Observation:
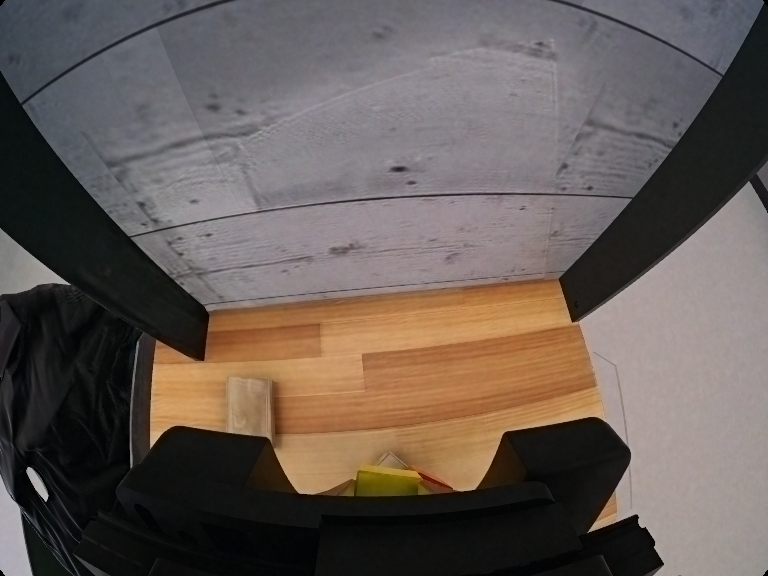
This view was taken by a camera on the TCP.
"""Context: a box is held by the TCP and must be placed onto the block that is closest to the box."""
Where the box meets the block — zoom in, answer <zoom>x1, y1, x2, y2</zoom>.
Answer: <zoom>260, 356, 480, 576</zoom>
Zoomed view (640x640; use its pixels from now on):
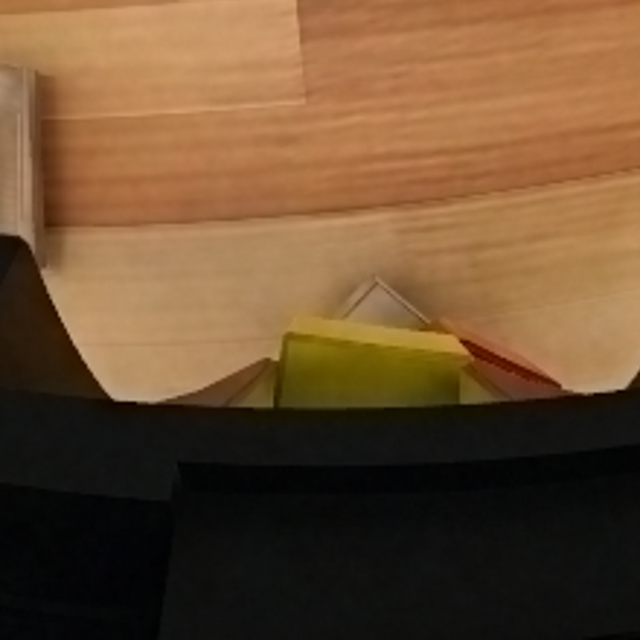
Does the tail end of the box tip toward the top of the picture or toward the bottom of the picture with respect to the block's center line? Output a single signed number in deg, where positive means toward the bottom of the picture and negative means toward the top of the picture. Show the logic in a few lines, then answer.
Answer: Leading end at [364, 403]
10 mm back along its center line: [364, 413]
If it were straight, that would be at [365, 414]
The difference has a component of 0.4 px toward the top of the picture
At about 5.53 px/mm, that's 0.4 / 5.53 = 0.1 mm
Its tail end leans asin(0.1 / 10) = 1° that way, so its leading end points toward the bottom of the picture
Final answer: -1
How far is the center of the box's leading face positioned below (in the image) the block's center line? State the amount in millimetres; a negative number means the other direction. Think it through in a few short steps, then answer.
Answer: Leading end at [364, 403], block at [463, 447]
Gap along the axis ≈ 3.6 mm
Pushed straight on, it lands at [364, 399]
Its miss has a component of 50.5 px toward the top of the picture
Scale that way ≈ 5.08 px/mm
Offset = 50.5 / 5.08 = 9.9 mm
Final answer: -9.9
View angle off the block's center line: 15 degrees
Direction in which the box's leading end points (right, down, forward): [0.00, 0.43, 0.90]
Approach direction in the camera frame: [-0.01, 0.42, 0.91]
